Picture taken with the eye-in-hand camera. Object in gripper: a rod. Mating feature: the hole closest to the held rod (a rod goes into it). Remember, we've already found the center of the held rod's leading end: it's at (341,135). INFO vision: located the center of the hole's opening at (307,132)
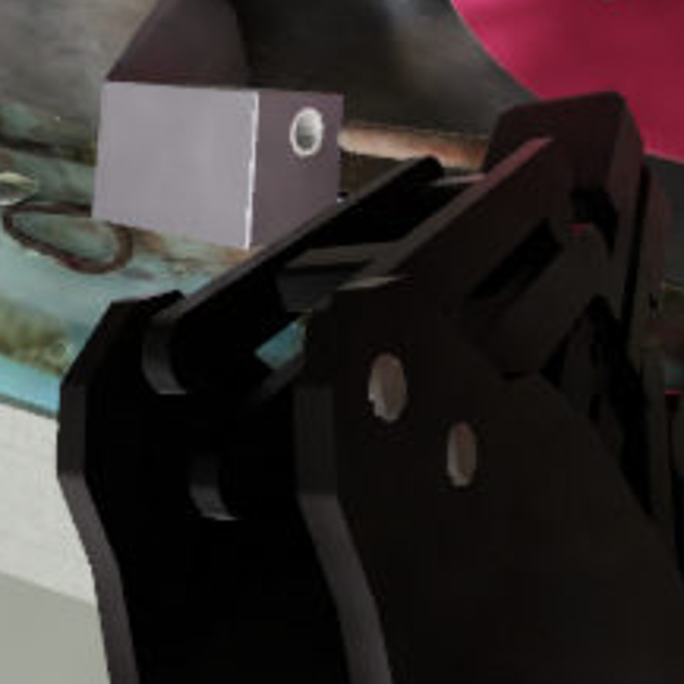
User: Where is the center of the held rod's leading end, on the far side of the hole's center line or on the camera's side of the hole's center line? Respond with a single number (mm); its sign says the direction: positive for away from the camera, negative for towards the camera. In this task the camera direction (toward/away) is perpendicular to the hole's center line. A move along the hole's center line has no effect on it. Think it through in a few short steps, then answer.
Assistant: Leading end at (341,135), hole at (307,132)
Gap along the axis ≈ 4.8 mm
Pushed straight in, it lands at (319,132)
Its miss has a component of 11.8 px away from the camera
Scale that way ≈ 3.65 px/mm
Offset = 11.8 / 3.65 = 3.2 mm
Final answer: 3.2
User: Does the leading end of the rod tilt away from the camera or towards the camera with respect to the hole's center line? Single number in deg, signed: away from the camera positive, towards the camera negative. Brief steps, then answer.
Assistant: If it were straight, the rod would be seen about 53° from end-on
It's seen about 45° from end-on
Its tail end leans 53 - 45 = 8° towards the camera, so its leading end points away from the camera
Final answer: 8
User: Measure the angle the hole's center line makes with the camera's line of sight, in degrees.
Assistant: 51°
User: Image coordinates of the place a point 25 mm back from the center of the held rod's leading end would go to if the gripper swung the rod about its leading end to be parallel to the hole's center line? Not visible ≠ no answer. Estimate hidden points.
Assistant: (470,148)
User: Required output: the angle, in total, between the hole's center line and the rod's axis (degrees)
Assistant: 8°
